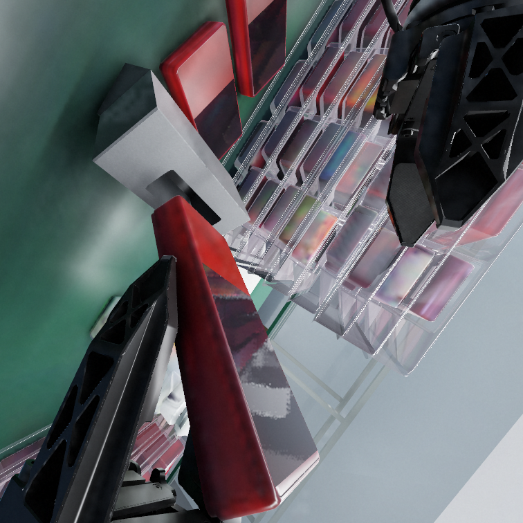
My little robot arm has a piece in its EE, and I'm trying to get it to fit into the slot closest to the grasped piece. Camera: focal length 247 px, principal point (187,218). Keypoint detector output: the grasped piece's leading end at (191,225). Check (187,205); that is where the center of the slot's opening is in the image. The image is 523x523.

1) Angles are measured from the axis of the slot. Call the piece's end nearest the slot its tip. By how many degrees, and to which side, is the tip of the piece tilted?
4° to the left
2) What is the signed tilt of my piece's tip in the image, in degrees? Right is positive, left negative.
-4°
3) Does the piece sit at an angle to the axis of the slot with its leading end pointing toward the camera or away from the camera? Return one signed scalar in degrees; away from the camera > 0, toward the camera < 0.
0
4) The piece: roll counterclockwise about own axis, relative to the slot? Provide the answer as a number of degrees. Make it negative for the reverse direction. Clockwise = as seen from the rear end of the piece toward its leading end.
-1
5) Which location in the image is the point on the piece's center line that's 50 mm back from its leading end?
(216,299)
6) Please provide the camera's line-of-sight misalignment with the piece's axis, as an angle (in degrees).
50 deg
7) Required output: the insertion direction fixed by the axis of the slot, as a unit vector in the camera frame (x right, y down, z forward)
[-0.16, -0.72, 0.67]
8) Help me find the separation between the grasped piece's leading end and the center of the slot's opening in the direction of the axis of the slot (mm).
18 mm
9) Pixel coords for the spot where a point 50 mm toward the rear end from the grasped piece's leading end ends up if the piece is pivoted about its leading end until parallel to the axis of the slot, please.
(208,301)
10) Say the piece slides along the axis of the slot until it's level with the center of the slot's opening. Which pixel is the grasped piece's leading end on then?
(187,205)
